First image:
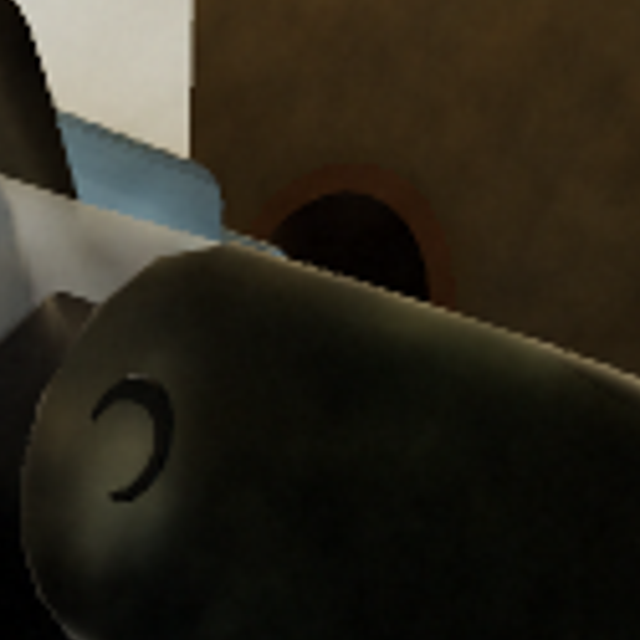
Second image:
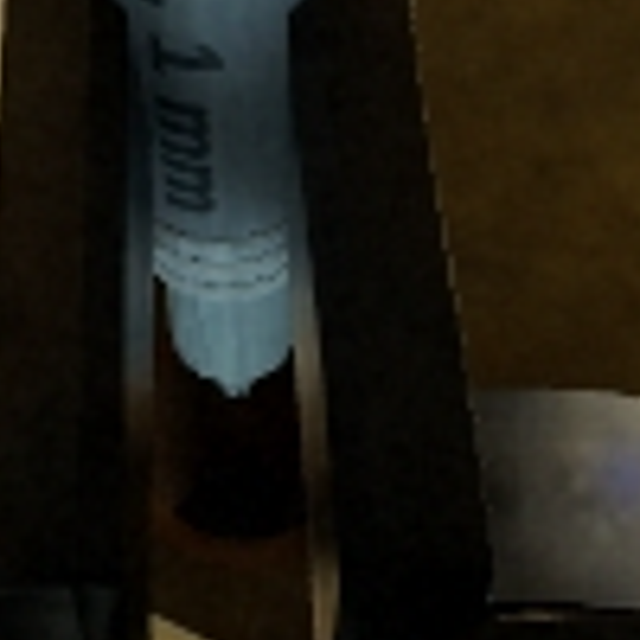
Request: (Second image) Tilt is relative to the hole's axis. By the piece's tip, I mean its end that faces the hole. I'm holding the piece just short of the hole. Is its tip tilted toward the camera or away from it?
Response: Toward the camera.
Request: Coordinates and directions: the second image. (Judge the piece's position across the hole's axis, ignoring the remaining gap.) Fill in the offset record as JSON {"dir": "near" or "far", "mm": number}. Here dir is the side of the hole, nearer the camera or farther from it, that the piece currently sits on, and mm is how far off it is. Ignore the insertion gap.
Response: {"dir": "far", "mm": 2.9}
